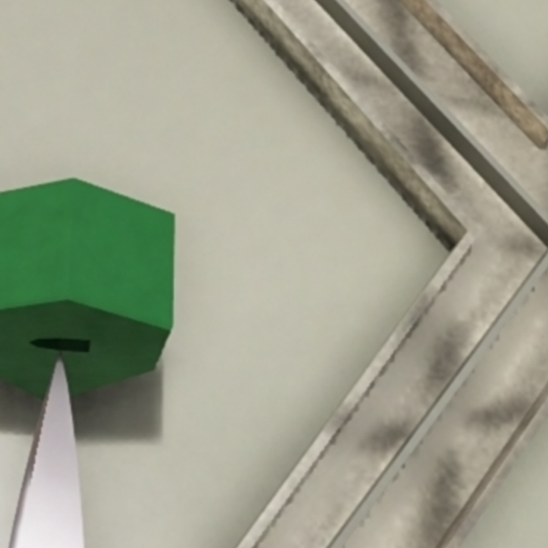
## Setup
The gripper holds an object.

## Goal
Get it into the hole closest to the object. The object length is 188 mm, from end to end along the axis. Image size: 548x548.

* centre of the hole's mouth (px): x=59, y=344
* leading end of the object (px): x=60, y=351
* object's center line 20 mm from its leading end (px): x=51, y=462
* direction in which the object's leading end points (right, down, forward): [0.09, -0.90, 0.42]
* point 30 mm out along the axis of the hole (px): x=50, y=518
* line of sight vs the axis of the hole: 70 deg
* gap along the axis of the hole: 0.9 mm
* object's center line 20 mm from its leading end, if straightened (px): x=54, y=465
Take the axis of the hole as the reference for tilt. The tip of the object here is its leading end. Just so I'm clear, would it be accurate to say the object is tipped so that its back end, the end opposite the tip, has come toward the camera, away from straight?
Yes
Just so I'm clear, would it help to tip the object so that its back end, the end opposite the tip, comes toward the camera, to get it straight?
No
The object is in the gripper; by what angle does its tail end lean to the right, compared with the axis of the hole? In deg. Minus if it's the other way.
-1
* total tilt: 4 deg
